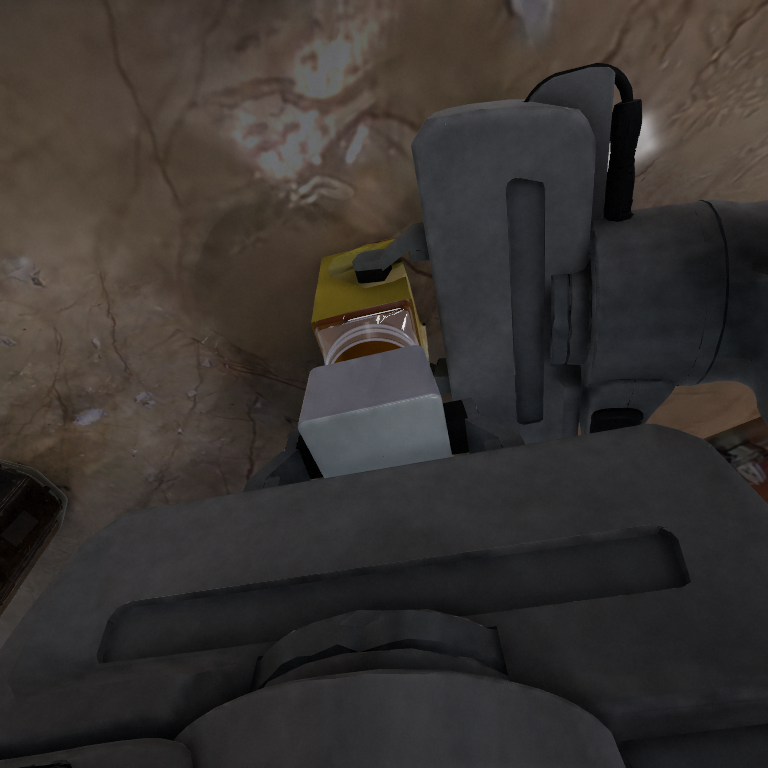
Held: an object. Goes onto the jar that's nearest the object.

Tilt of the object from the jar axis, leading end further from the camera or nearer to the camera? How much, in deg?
nearer, 5 deg
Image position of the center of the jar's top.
[375, 380]
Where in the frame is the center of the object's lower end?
[377, 398]
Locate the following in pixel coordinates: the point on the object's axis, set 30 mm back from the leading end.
[382, 447]
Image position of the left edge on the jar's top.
[326, 385]
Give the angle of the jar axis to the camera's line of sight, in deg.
35 deg
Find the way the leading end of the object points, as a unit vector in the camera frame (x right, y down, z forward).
[-0.07, -0.64, 0.76]
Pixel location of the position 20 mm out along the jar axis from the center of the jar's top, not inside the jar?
[377, 405]
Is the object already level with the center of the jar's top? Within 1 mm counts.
no
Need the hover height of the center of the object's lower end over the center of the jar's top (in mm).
15.2 mm
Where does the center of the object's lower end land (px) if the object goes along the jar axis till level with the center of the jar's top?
[376, 380]
